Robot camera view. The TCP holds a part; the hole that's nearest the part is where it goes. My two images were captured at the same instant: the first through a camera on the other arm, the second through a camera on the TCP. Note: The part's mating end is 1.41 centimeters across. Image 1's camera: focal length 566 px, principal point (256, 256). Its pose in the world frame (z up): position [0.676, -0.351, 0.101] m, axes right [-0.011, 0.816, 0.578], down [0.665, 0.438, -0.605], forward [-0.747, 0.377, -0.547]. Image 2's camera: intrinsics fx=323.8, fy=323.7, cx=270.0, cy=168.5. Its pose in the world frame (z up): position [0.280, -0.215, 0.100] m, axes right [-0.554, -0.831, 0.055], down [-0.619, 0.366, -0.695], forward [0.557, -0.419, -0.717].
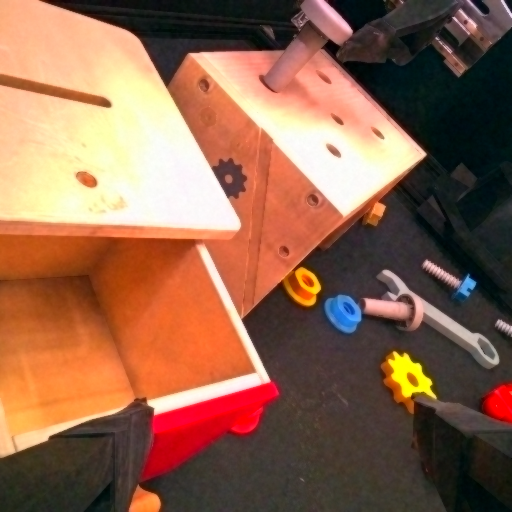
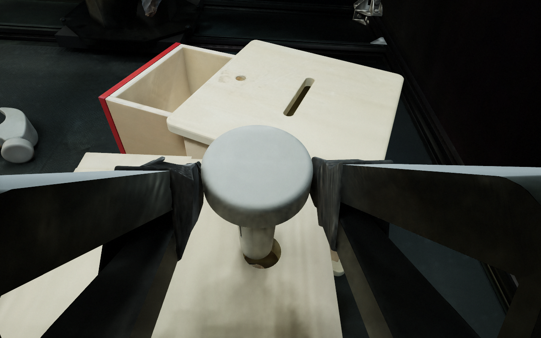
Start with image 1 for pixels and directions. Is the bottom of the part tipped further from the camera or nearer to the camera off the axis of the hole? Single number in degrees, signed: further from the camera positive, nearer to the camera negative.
-5
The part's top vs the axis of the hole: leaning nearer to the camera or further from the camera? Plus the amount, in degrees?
further, 5°
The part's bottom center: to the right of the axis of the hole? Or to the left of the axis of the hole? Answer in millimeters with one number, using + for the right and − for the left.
1.7
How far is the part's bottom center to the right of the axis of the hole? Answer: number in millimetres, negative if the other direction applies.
1.7
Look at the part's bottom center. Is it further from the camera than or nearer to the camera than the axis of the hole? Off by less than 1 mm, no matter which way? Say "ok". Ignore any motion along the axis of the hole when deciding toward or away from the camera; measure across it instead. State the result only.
nearer
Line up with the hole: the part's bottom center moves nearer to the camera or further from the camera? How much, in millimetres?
further, 2.9 mm
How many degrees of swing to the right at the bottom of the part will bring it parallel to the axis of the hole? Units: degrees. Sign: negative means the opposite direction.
3
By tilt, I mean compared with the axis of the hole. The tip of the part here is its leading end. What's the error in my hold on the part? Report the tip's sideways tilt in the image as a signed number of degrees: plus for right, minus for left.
-3°
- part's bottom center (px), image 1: (271, 85)
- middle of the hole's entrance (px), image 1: (269, 83)
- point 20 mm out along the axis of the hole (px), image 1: (288, 58)
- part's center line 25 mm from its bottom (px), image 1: (297, 54)
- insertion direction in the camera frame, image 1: [-0.58, 0.61, 0.55]
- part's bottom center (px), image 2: (256, 244)
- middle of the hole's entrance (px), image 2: (262, 250)
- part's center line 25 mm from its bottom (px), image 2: (256, 214)
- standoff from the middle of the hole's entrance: 1.1 mm
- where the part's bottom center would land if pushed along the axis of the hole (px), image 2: (256, 246)
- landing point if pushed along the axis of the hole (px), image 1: (270, 86)
